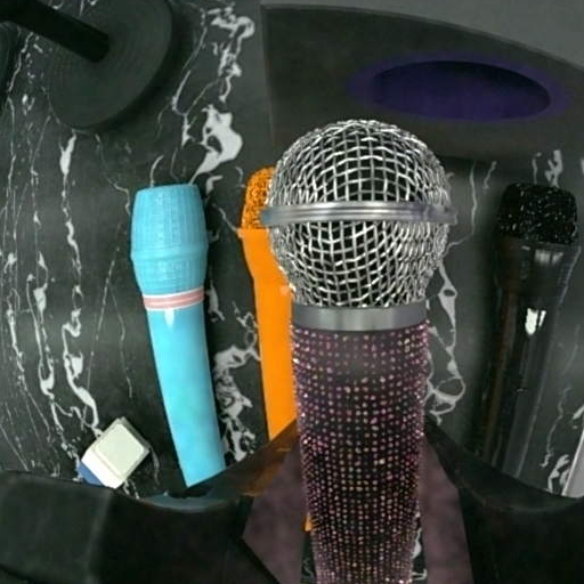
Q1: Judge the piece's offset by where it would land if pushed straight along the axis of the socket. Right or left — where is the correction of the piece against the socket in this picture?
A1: Right
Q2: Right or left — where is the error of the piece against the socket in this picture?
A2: Left
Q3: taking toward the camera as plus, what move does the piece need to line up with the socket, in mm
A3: -12 mm
